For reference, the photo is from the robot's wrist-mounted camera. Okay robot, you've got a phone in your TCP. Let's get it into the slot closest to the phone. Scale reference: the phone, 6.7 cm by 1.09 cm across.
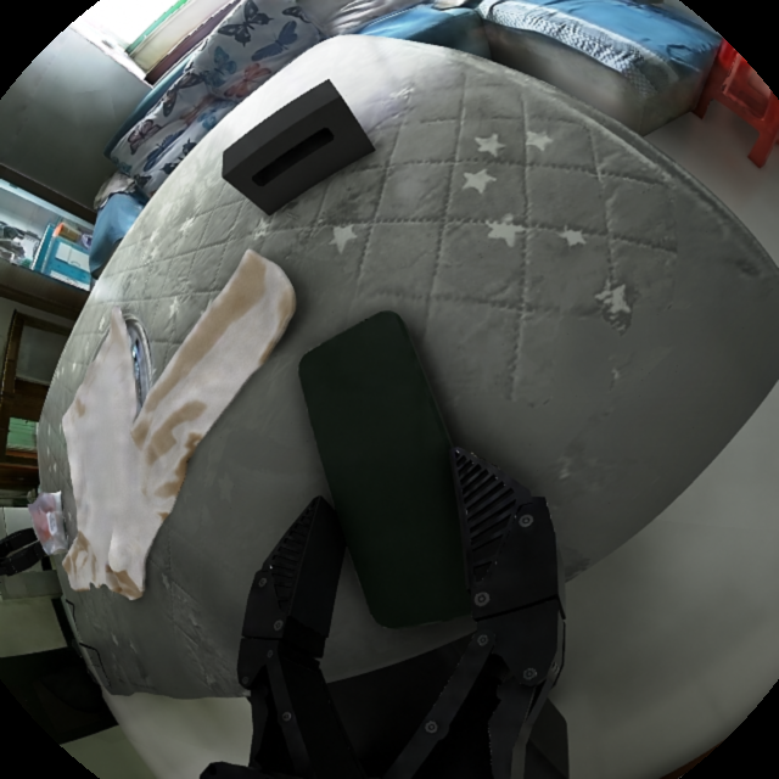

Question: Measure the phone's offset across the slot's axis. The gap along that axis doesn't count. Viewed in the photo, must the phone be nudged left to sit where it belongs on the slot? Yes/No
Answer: Yes
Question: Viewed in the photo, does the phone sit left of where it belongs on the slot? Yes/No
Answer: No
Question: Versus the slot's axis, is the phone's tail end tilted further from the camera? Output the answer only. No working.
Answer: no
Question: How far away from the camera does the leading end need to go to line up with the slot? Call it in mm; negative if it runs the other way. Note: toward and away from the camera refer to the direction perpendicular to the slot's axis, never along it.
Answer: -26.1
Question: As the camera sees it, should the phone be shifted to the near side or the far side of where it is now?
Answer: the near side
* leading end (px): [344, 333]
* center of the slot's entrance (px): [291, 157]
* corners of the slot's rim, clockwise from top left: [249, 178], [326, 126], [336, 138], [260, 188]
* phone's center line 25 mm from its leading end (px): [356, 373]
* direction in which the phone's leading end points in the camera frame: [-0.31, -0.90, 0.31]
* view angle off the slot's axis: 31 deg
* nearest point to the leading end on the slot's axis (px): [334, 310]
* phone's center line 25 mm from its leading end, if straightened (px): [356, 374]
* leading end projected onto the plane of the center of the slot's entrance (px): [300, 182]
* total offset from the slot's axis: 26.2 mm
